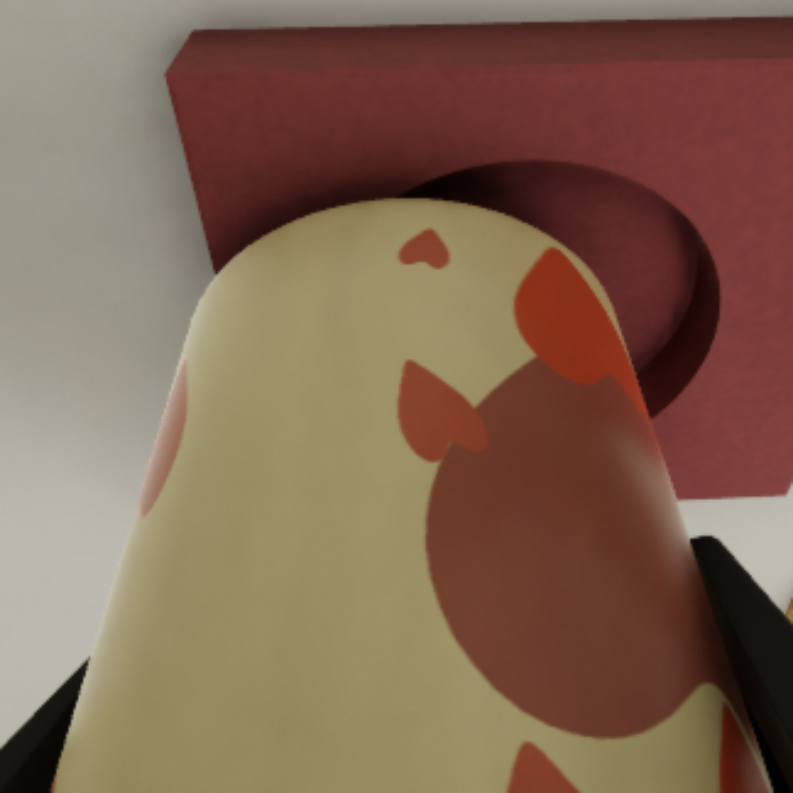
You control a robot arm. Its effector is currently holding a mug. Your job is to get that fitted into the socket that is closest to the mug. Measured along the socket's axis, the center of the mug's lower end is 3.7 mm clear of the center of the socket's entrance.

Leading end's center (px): [406, 357]
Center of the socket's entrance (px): [513, 340]
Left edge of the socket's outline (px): [310, 359]
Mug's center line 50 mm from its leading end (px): [411, 624]
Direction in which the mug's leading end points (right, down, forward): [-0.05, -0.67, 0.74]
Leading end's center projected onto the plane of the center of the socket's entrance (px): [406, 343]
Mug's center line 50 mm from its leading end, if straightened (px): [408, 611]
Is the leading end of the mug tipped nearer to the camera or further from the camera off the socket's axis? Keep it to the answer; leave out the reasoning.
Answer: Nearer
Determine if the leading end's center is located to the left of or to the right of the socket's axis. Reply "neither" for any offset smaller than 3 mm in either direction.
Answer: Left
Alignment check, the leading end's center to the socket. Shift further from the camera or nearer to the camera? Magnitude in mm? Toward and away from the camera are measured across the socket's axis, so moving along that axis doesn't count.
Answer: Further, 1.8 mm
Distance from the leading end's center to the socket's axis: 21.2 mm
